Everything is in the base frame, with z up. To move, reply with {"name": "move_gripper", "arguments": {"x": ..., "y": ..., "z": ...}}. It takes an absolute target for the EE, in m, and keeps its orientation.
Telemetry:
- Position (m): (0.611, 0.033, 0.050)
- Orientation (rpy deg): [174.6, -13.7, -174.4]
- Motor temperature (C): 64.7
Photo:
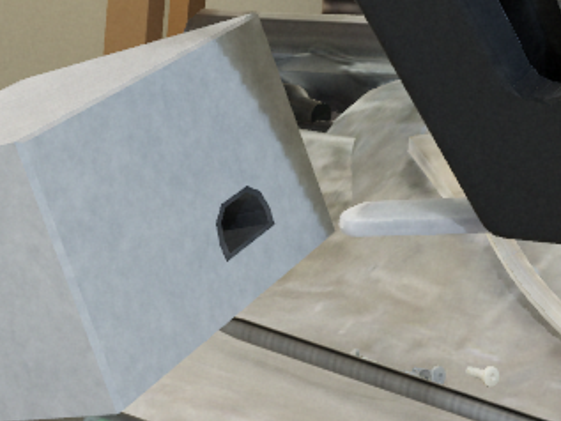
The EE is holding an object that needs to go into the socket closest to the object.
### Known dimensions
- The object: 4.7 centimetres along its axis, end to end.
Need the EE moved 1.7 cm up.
{"name": "move_gripper", "arguments": {"x": 0.611, "y": 0.033, "z": 0.067}}
